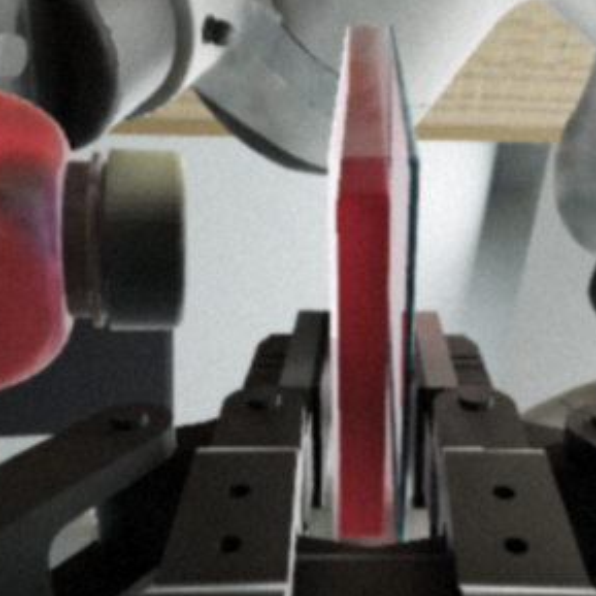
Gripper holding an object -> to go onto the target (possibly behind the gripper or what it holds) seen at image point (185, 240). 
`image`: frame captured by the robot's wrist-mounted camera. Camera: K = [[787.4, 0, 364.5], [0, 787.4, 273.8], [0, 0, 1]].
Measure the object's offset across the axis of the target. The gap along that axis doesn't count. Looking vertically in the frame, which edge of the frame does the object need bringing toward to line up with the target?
The top edge
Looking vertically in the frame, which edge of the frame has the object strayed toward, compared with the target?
The bottom edge
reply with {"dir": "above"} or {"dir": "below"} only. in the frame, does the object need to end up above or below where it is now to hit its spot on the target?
{"dir": "above"}
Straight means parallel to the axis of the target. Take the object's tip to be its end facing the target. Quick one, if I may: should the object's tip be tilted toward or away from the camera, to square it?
Toward
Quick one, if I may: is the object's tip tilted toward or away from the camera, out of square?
Away
